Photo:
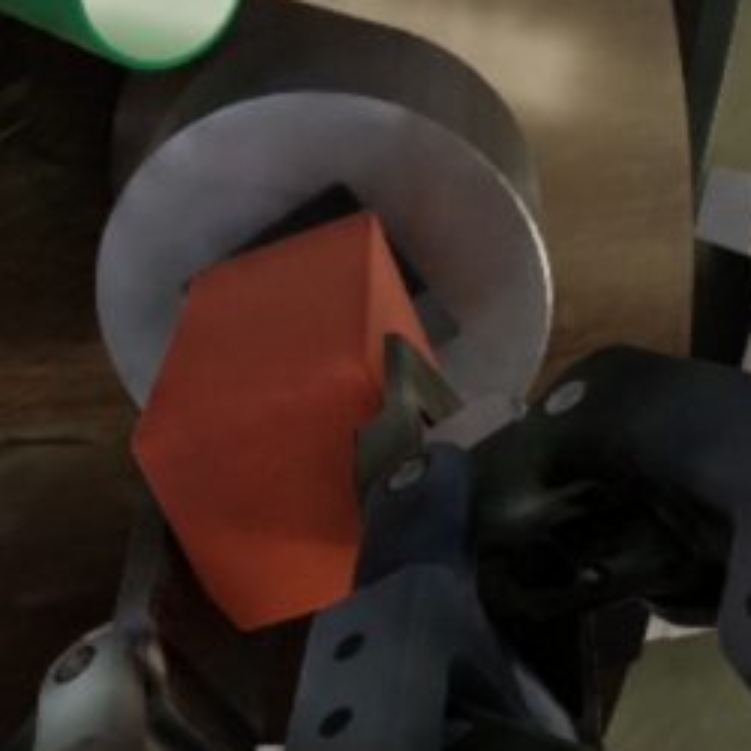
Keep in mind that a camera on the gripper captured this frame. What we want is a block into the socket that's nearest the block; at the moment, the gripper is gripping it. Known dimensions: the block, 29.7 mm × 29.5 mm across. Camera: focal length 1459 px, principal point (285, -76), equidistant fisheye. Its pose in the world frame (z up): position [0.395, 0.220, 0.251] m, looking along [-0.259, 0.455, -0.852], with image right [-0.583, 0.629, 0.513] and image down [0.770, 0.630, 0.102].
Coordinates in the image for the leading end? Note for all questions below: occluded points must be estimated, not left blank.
(317, 322)
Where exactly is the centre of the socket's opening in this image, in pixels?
(320, 310)
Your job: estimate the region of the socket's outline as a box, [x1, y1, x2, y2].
[177, 177, 464, 431]
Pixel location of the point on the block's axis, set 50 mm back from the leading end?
(296, 472)
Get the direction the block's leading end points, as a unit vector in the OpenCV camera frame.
[0.07, -0.11, 0.99]
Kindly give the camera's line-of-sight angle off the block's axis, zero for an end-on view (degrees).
22°
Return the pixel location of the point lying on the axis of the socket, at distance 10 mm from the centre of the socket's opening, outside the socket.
(314, 339)
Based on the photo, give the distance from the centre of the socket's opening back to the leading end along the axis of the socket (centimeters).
0.4 cm
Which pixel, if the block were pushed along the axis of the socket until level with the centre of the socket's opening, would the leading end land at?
(319, 310)
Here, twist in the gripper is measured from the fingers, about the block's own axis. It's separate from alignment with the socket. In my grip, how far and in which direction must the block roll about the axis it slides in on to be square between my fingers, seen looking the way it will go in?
14° counterclockwise
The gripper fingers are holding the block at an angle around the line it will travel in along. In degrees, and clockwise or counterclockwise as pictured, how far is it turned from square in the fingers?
14 degrees, clockwise
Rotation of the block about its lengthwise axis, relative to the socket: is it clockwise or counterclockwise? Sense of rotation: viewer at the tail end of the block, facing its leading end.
Clockwise
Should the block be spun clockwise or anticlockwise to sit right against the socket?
anticlockwise
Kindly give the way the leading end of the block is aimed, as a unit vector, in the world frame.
[-0.39, 0.42, -0.82]
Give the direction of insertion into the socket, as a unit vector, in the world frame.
[-0.47, 0.38, -0.79]
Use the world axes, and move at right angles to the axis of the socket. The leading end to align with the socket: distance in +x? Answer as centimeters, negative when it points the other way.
0.0
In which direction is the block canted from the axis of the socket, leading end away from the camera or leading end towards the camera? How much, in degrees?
Away, 6°
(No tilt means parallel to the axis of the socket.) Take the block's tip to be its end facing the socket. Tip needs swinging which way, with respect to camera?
Toward the camera.
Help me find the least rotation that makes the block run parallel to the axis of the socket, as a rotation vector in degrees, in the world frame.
[-1, 5, 3]
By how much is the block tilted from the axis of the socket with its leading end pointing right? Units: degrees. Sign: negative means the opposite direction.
-1
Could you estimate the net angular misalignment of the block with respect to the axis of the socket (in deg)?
6°
